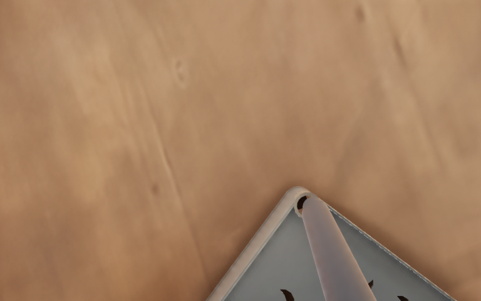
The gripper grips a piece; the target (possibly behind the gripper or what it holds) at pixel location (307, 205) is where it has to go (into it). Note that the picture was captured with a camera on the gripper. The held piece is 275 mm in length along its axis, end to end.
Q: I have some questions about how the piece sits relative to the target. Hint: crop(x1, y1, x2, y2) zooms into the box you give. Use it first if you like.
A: crop(260, 160, 360, 260)
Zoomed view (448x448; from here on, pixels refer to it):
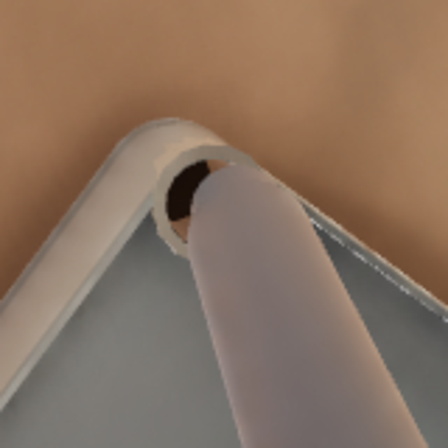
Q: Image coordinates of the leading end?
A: [238, 211]
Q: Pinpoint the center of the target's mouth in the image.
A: [213, 204]
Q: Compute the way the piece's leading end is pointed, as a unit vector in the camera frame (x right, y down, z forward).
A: [0.04, -0.11, 0.99]
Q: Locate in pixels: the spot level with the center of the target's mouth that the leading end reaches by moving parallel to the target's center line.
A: [232, 207]
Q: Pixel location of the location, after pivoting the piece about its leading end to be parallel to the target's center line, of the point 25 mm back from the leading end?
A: [263, 225]
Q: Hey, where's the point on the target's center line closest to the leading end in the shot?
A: [219, 208]
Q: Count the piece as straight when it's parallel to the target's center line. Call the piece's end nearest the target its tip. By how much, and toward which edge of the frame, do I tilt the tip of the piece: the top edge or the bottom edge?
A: 8° toward the bottom edge
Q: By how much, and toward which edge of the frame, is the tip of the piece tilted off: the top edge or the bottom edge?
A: 8° toward the top edge
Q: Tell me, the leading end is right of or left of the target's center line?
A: Right
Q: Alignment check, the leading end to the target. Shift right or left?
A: Left
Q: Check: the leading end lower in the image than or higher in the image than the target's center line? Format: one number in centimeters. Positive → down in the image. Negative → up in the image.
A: 0.04
